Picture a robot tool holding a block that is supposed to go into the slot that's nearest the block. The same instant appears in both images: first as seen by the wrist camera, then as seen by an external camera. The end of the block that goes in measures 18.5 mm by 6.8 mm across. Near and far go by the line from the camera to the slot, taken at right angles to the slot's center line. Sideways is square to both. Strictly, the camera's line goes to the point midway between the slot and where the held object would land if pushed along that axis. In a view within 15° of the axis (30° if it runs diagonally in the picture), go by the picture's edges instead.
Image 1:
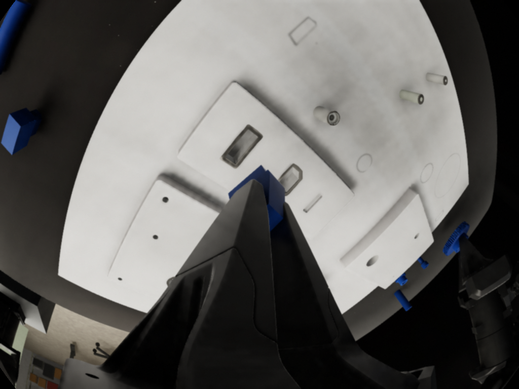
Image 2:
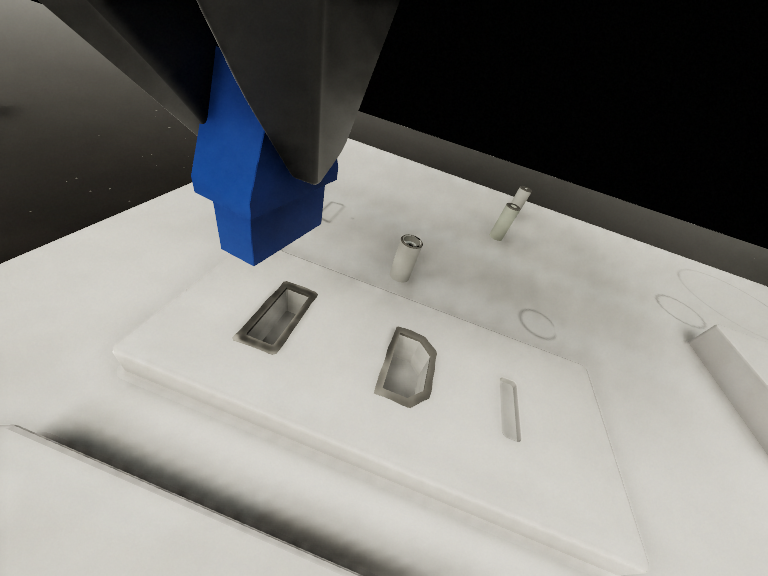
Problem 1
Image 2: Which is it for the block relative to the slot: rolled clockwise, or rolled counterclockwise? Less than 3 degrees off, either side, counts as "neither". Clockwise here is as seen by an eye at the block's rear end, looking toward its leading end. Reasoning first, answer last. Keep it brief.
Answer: Across its leading end, its midline runs from (262, 227) to (292, 242)
Matched to the slot, that would run from (260, 228) to (293, 241)
So it's rolled about 10° clockwise
Answer: clockwise
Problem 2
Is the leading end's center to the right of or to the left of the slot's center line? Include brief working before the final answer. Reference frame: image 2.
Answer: Leading end at (276, 234), slot at (280, 313)
Gap along the axis ≈ 29.8 mm
Pushed straight in, it lands at (277, 333)
Its miss has a component of 2.7 px left
Scale that way ≈ 4.09 px/mm
Offset = 2.7 / 4.09 = 0.7 mm
Answer: left
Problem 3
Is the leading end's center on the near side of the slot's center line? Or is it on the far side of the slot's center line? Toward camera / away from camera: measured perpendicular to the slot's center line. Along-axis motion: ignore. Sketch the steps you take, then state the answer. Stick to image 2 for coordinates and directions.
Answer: Image 2: leading end at (276, 234), slot at (280, 313)
Image 1: leading end at (249, 184), slot at (241, 147)
Let g be the gap along the axis, d the offset away from image 2's camera, and s the offset to the right in image 2
s ≈ -0.6 mm
In image 2 it looks 14.4 mm out along the axis: 0.65 g + 0.76 d = 14.4
In image 1 it looks 15.3 mm out along the axis: 0.35 g - 0.77 d + 0.54 s = 15.3
Solving: g = 30.0 mm, d = -6.7 mm
Answer: near side
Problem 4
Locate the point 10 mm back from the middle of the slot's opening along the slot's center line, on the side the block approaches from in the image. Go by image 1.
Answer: (245, 153)
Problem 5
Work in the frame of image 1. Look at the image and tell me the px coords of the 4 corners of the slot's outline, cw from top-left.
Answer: (248, 128), (258, 137), (235, 164), (224, 157)
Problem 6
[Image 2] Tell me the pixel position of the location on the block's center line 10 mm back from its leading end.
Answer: (276, 182)
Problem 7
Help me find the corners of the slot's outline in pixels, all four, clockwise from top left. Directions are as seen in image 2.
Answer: (286, 286), (310, 295), (273, 345), (244, 334)
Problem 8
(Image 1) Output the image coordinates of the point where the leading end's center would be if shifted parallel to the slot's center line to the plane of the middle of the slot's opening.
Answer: (238, 158)
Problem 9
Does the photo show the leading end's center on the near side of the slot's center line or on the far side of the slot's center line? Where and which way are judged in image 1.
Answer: far side
